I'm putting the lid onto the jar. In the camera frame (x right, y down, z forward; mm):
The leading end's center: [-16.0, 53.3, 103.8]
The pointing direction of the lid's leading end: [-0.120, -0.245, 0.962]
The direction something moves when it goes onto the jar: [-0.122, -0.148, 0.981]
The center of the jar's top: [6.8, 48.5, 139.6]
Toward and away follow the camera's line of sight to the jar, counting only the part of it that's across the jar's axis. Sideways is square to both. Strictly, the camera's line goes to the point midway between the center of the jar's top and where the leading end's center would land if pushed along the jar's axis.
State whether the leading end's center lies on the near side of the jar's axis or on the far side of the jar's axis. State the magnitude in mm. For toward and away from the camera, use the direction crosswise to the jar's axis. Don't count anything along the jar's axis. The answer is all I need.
near side, 4.2 mm
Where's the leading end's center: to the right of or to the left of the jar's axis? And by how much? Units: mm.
left, 26.7 mm
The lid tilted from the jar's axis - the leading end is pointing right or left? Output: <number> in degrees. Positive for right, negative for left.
1
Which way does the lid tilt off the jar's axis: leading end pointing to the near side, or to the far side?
near side
